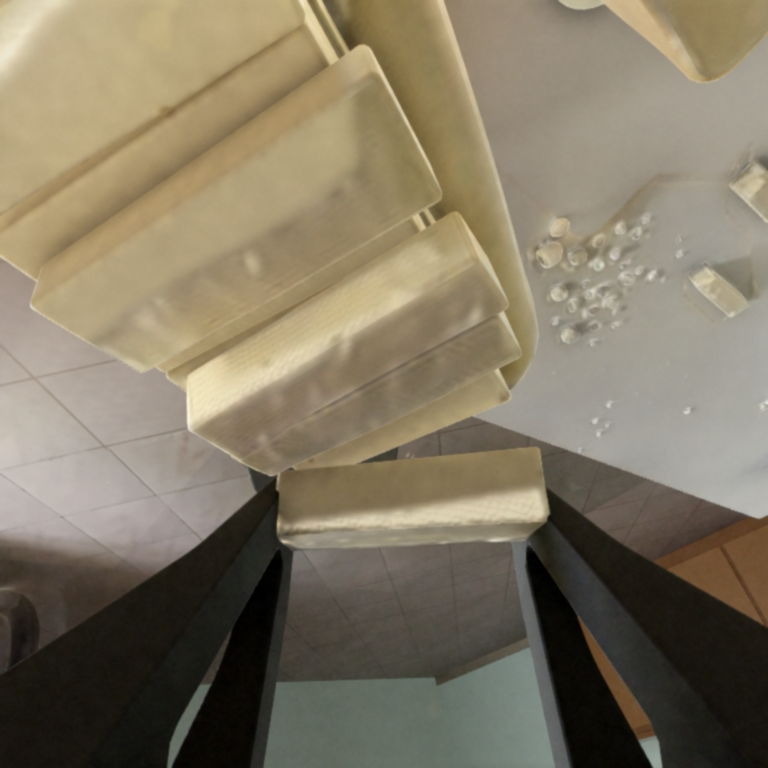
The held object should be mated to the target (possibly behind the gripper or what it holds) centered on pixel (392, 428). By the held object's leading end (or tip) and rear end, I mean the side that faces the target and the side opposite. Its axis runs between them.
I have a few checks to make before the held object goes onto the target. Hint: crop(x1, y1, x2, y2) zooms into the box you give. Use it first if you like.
crop(190, 230, 630, 670)
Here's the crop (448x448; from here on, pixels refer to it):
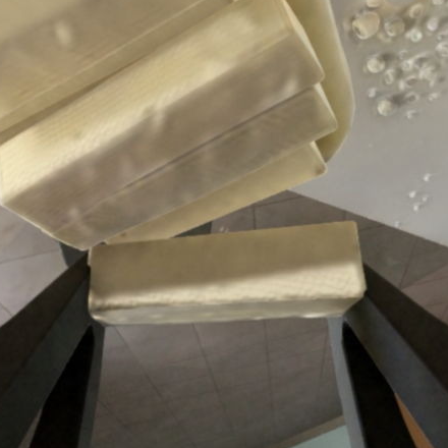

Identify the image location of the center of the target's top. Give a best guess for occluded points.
(206, 201)

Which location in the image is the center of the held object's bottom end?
(215, 247)

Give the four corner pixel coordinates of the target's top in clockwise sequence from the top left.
(83, 229), (305, 131), (328, 173), (125, 258)

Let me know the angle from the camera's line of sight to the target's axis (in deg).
57°

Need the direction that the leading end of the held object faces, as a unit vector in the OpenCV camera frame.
[-0.01, -0.89, 0.46]

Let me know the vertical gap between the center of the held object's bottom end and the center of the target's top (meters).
0.0096 m

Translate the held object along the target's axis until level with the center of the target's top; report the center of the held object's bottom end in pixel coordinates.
(206, 206)

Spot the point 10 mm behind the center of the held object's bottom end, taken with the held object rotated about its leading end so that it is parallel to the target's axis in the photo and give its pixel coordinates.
(226, 295)

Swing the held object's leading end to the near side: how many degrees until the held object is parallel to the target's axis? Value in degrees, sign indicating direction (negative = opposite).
-10

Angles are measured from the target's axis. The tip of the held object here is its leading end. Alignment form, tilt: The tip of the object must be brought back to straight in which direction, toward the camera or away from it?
The tip must be brought back 10° away from the camera.

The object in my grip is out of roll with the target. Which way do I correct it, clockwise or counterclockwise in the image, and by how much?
Counterclockwise, by 11°.

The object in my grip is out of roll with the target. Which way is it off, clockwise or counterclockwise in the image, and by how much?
Clockwise, by 11°.

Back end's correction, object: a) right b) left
a

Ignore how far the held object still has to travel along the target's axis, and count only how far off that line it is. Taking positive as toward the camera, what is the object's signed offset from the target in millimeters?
-1.9 mm

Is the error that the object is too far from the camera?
Yes
